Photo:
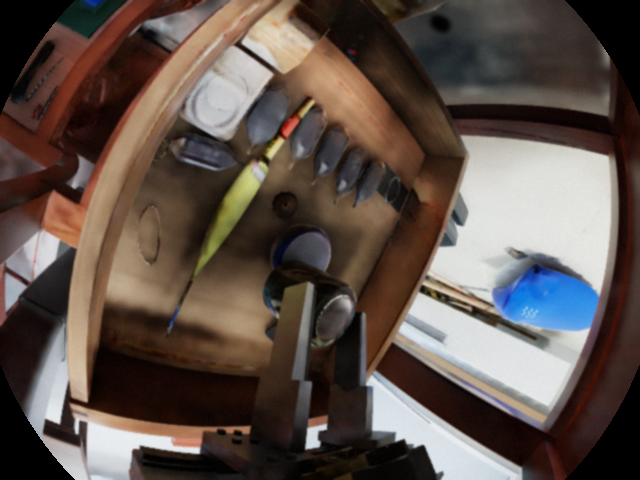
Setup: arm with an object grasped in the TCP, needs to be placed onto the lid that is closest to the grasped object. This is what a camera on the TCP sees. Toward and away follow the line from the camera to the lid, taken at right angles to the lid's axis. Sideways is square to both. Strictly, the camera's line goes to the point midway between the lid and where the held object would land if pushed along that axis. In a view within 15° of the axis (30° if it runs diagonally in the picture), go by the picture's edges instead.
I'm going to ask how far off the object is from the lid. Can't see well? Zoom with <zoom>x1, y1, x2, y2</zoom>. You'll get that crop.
<zoom>220, 220, 380, 380</zoom>
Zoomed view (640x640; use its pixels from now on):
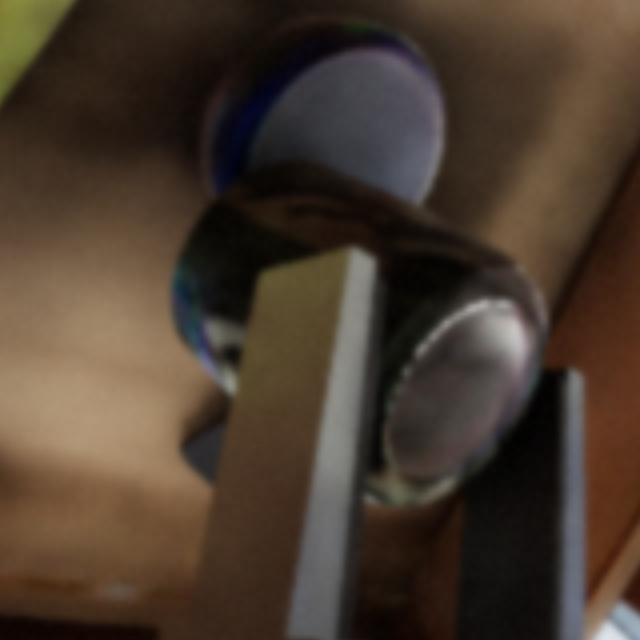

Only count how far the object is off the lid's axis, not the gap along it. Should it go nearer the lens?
No

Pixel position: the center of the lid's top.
[346, 154]

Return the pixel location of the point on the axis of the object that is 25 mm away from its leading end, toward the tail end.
[350, 314]

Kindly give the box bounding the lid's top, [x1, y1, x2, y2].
[233, 32, 447, 270]

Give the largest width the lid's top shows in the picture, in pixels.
250

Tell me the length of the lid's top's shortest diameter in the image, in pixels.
198

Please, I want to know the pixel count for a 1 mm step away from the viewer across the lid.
4.6

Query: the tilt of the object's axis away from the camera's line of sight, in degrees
36

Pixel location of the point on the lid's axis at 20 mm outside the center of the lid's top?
[412, 194]

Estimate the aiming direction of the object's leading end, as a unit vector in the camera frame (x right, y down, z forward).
[-0.62, -0.15, 0.77]

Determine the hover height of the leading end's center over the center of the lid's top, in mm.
4.4

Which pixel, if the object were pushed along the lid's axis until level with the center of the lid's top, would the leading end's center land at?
[253, 253]
